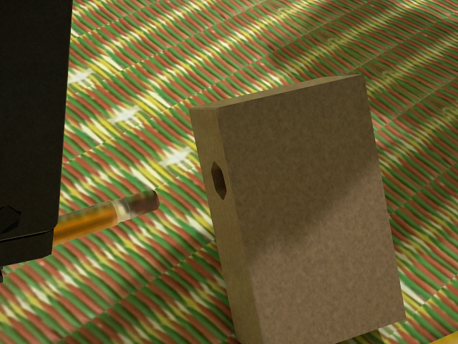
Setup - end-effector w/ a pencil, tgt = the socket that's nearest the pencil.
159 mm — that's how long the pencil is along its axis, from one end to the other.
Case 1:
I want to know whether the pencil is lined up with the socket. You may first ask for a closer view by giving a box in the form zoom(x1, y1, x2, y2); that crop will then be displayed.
zoom(50, 60, 300, 310)
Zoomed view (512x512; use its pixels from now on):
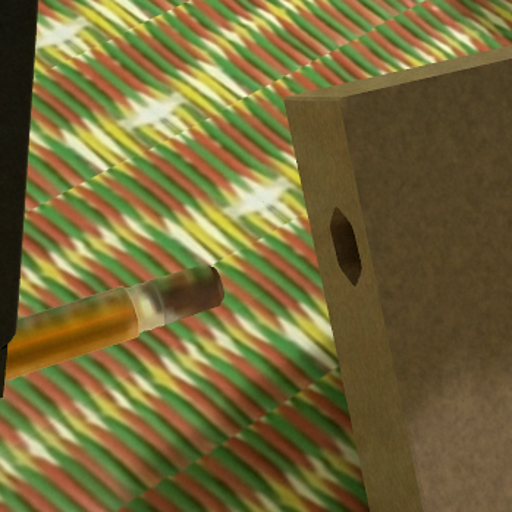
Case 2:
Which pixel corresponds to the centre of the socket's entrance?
[345, 246]
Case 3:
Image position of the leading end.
[218, 282]
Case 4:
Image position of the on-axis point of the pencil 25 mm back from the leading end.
[59, 334]
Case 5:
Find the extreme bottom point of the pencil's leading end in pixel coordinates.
[225, 304]
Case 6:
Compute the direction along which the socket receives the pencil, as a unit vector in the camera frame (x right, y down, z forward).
[0.92, -0.24, 0.31]
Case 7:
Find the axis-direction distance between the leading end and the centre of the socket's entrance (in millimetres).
23.3 mm
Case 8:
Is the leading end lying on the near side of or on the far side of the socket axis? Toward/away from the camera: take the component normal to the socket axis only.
near side
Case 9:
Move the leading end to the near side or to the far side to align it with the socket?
far side
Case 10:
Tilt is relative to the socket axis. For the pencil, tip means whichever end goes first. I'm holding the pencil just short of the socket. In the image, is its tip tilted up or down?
Up
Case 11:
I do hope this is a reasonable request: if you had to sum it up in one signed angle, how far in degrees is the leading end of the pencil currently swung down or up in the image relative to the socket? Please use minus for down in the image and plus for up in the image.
+3°
